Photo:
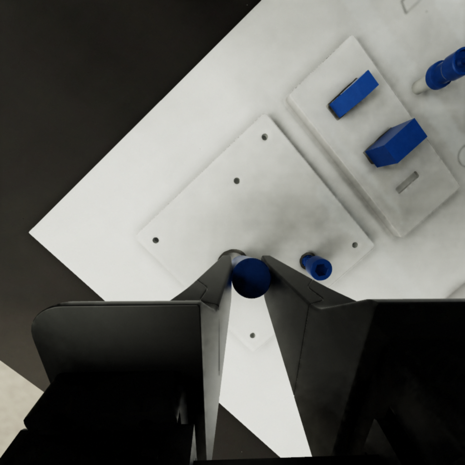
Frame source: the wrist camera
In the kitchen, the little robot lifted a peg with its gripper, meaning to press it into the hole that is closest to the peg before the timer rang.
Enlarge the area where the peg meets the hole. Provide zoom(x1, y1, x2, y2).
zoom(180, 230, 310, 360)
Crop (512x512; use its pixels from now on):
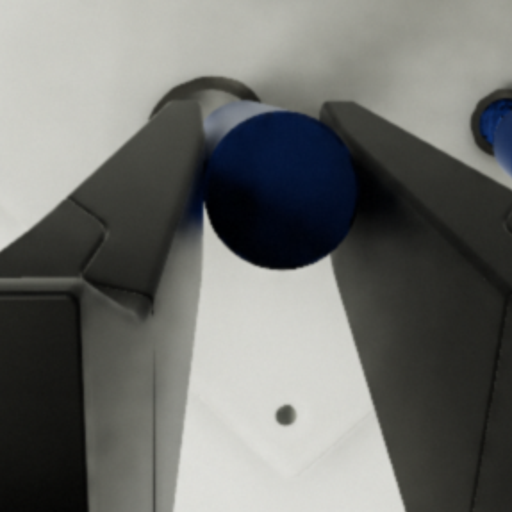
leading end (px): (244, 151)
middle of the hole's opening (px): (209, 140)
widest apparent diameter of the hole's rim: 105 px
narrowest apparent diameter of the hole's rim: 101 px
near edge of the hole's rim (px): (196, 91)
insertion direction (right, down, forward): [-0.05, -0.14, 0.99]
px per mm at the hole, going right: 6.1
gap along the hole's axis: 4.2 mm
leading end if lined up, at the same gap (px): (211, 148)
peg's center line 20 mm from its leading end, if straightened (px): (258, 196)
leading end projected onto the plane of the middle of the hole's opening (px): (241, 143)

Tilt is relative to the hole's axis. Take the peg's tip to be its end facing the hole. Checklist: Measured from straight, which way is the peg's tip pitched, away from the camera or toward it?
The tip is pitched 12.7° away from the camera.

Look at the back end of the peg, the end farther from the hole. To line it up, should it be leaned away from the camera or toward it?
Away

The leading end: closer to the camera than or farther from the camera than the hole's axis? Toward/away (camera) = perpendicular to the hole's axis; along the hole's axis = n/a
farther

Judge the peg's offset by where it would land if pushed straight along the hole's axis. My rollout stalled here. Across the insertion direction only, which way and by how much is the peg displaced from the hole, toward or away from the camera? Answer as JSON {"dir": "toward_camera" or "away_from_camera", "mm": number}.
{"dir": "away_from_camera", "mm": 1.8}
